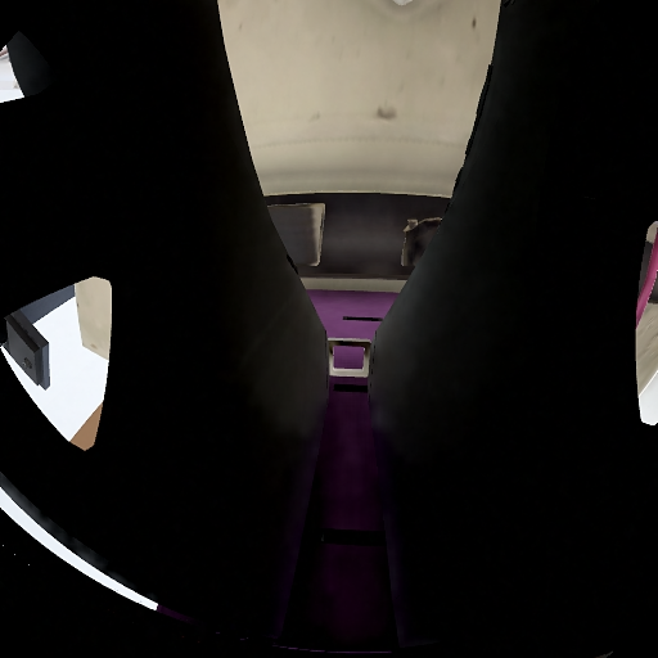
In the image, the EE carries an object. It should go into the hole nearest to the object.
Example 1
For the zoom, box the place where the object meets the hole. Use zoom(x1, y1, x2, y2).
zoom(280, 290, 410, 420)
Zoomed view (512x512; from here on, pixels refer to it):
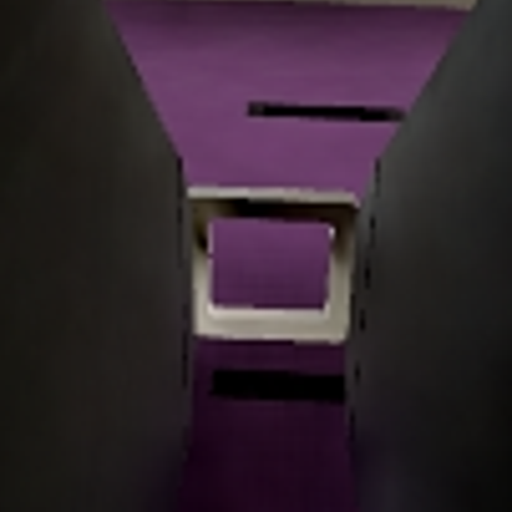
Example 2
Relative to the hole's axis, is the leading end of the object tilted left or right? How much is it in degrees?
0°
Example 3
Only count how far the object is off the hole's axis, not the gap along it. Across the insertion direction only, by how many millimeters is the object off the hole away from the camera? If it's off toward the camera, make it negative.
+3 mm
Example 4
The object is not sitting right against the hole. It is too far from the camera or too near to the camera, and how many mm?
Too far from the camera, by 3 mm.
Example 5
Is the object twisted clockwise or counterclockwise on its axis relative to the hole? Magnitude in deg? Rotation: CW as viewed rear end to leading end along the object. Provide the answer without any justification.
Counterclockwise, 1°
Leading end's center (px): (266, 333)
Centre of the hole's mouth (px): (325, 388)
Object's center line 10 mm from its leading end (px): (271, 230)
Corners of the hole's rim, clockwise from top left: (235, 372), (414, 379), (416, 403), (233, 395)
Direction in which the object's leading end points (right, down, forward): [0.00, 0.89, 0.46]
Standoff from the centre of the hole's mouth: 3 mm
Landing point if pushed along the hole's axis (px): (265, 362)
